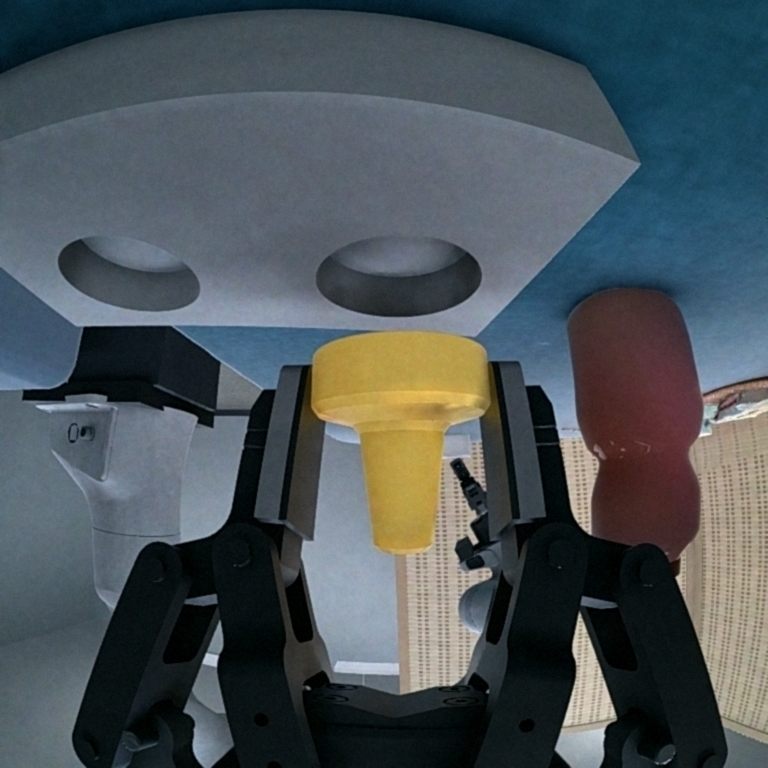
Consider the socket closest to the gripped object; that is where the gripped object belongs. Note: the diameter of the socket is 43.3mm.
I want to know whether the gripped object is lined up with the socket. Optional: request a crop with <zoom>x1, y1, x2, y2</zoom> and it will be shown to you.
<zoom>190, 220, 630, 660</zoom>
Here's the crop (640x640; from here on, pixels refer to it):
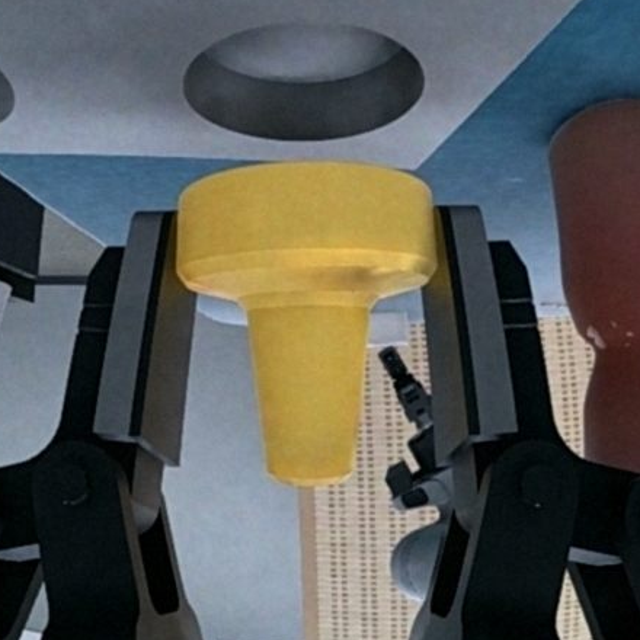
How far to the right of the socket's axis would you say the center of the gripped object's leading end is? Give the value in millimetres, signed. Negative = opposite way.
-0.2
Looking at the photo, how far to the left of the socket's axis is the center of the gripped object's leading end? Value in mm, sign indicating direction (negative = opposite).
0.2
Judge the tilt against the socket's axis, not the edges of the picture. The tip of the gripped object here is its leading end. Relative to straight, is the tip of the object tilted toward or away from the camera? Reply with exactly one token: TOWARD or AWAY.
TOWARD
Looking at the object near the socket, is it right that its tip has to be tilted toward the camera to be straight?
No
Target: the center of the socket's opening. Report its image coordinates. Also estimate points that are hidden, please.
(304, 92)
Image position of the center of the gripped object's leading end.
(305, 200)
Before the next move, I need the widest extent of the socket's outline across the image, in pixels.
242 px
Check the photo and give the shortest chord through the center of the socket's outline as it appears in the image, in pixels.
120 px
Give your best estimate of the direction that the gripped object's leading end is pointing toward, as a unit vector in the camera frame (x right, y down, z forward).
[-0.01, -0.98, 0.19]
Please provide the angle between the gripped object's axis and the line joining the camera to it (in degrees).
75°
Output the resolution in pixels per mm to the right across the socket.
5.6
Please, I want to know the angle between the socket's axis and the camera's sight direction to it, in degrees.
61°
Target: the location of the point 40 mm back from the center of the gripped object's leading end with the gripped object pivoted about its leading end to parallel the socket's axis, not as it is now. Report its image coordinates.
(308, 447)
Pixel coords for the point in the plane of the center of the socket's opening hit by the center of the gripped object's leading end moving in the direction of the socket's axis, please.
(303, 92)
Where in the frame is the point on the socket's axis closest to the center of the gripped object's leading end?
(306, 200)
